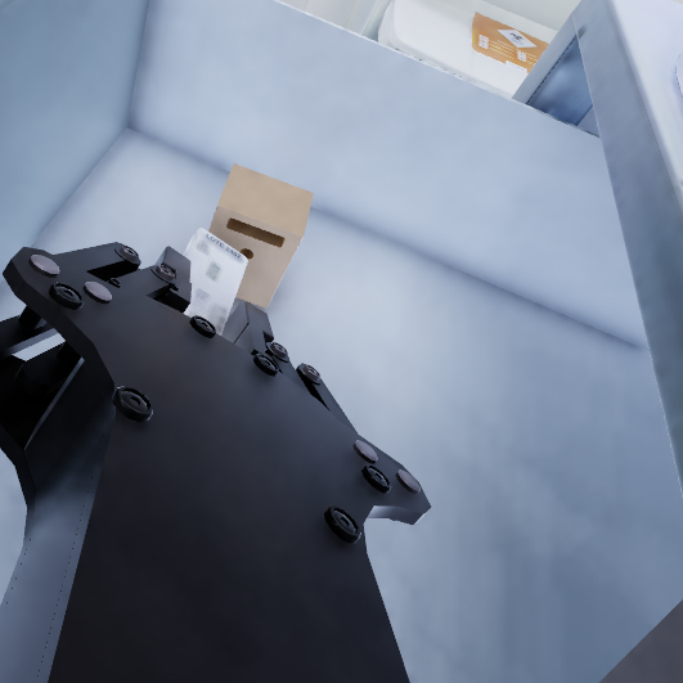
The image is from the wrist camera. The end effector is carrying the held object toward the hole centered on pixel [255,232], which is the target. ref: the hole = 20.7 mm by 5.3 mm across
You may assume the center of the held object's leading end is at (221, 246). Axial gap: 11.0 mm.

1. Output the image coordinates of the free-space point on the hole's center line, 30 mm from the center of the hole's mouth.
(236, 295)
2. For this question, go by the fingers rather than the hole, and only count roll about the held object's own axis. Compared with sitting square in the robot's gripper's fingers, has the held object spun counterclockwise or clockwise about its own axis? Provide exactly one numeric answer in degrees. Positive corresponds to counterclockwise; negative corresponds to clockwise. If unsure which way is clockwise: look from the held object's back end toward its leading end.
2
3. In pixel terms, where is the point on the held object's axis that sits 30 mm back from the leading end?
(196, 304)
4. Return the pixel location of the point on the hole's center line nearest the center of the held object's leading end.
(248, 254)
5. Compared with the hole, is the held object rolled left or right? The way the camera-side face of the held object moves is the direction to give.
Right
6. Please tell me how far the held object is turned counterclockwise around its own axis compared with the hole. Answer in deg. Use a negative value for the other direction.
-15
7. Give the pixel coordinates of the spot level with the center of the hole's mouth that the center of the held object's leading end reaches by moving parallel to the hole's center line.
(229, 225)
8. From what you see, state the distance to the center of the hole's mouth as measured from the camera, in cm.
21.6 cm
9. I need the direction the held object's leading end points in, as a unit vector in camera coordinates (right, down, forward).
[0.23, -0.60, 0.77]
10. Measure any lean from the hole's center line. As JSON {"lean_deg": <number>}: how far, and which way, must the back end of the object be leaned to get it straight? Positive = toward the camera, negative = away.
{"lean_deg": -6}
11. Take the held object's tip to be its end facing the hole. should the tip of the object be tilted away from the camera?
no
